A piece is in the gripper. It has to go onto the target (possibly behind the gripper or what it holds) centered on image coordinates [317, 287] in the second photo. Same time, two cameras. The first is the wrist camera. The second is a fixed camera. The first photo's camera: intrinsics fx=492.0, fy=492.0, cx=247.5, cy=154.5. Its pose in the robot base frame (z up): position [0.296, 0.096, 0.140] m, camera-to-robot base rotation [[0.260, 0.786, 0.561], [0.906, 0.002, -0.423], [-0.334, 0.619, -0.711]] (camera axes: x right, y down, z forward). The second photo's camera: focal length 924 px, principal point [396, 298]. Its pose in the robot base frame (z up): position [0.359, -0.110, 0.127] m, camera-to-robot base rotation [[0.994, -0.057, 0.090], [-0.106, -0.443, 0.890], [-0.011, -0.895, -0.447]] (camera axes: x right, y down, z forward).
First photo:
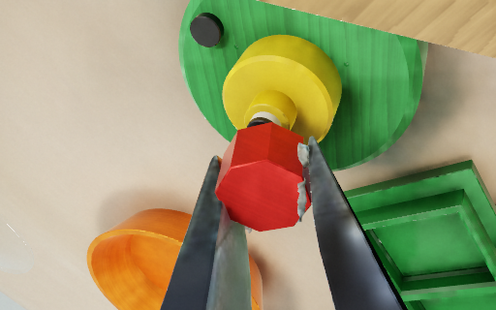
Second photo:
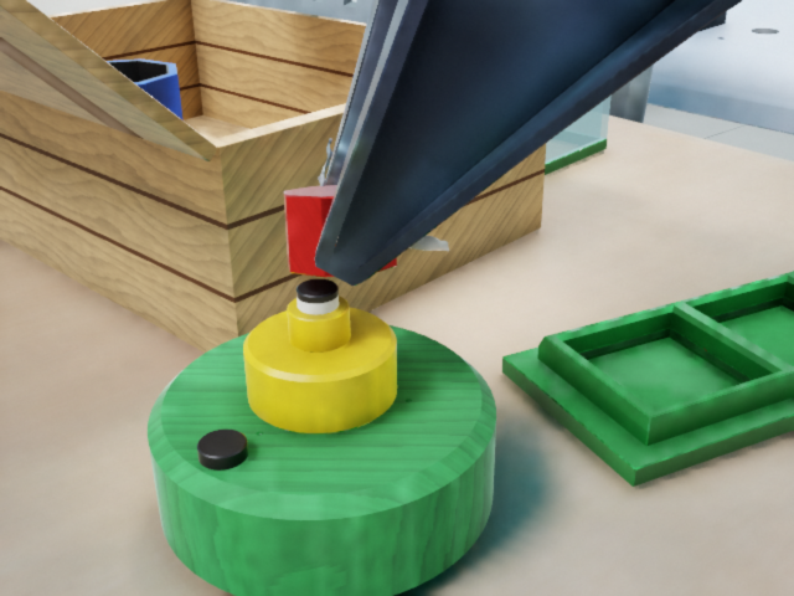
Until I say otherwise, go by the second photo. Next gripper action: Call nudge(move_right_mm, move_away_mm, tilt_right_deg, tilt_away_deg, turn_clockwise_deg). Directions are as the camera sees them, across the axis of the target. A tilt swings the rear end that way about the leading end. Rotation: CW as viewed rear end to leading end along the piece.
nudge(-4.8, -1.7, 0, -14, 0)
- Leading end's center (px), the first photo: [268, 157]
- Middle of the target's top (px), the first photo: [261, 134]
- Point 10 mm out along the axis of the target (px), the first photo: [247, 159]
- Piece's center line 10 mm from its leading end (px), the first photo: [264, 184]
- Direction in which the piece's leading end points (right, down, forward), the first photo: [0.11, -0.61, 0.79]
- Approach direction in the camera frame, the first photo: [0.33, -0.62, 0.71]
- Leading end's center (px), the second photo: [341, 267]
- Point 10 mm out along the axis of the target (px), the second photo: [314, 238]
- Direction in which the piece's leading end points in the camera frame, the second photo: [0.03, 0.97, 0.22]
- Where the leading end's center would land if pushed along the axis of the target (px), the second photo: [342, 282]
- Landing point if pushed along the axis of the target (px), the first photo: [271, 149]
